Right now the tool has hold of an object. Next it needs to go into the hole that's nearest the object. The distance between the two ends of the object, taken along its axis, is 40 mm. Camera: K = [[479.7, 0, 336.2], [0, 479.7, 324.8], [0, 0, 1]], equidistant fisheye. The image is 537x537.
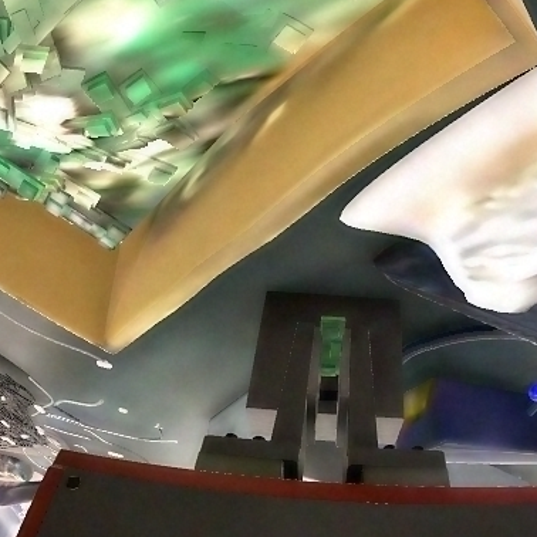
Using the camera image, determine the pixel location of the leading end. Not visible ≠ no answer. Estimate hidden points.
(329, 374)
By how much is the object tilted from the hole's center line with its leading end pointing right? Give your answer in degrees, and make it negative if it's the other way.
0
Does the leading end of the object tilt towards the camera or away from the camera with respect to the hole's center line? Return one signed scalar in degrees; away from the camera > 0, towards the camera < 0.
3
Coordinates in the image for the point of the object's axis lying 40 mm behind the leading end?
(333, 320)
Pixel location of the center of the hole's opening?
(328, 395)
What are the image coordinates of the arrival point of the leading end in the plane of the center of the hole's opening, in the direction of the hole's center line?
(328, 392)
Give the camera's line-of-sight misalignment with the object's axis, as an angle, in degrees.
29 deg
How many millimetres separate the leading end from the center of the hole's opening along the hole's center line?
15 mm
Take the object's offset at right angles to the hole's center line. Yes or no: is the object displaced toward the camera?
No
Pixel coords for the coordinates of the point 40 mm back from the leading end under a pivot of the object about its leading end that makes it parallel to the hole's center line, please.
(334, 315)
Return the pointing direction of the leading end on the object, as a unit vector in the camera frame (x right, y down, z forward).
[-0.04, 0.57, 0.82]
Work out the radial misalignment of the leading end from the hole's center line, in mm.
2 mm
